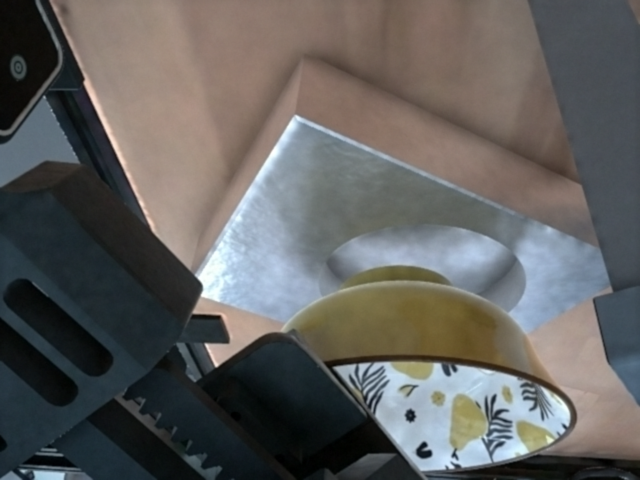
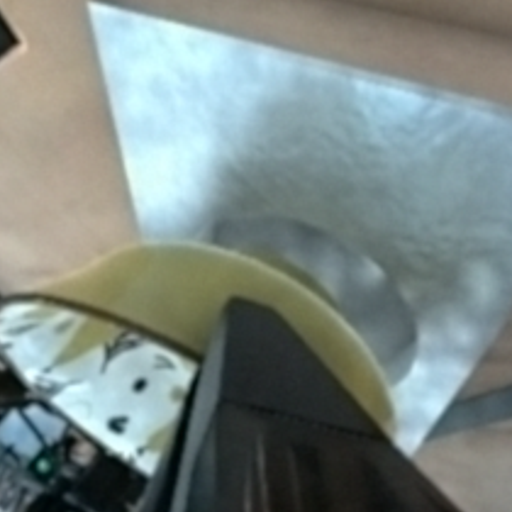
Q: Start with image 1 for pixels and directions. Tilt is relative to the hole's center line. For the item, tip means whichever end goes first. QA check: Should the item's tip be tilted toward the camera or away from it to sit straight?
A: The tip should be tilted 2° away from the camera.
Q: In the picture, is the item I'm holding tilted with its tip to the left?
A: Yes
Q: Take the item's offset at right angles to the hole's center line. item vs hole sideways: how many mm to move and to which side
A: 9.9 mm, right
